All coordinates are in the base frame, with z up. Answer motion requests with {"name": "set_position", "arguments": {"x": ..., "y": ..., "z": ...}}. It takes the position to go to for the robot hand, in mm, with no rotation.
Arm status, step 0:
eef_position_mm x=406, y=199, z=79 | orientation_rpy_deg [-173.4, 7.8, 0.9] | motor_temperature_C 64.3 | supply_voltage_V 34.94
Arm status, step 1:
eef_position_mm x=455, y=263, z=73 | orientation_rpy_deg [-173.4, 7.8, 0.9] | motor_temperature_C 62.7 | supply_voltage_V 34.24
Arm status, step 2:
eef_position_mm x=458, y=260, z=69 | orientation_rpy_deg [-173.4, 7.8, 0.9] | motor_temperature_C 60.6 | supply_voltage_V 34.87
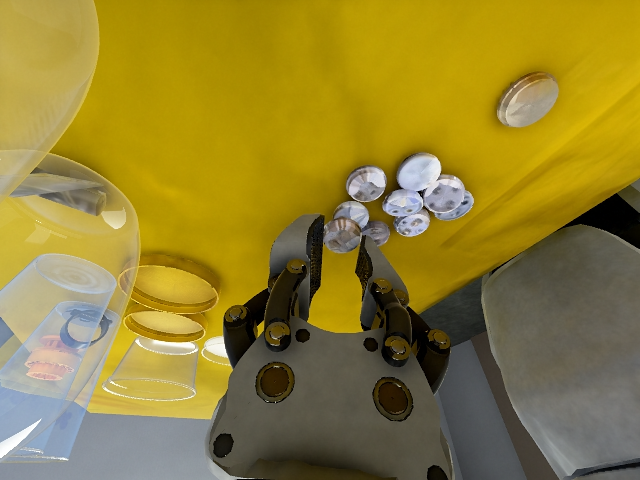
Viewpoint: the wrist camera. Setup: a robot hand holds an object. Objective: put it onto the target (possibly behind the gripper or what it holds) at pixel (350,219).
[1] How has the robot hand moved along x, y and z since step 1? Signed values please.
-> x=3, y=-3, z=-4

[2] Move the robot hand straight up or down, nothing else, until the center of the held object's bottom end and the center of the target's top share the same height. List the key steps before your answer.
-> Now at x=458, y=260, z=69
Move by x=0, y=0, z=-18
x: 458 + 0 = 458
y: 260 + 0 = 260
z: 69 - 18 = 51
So: {"name": "set_position", "arguments": {"x": 458, "y": 260, "z": 51}}

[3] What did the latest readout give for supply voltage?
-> 34.87 V
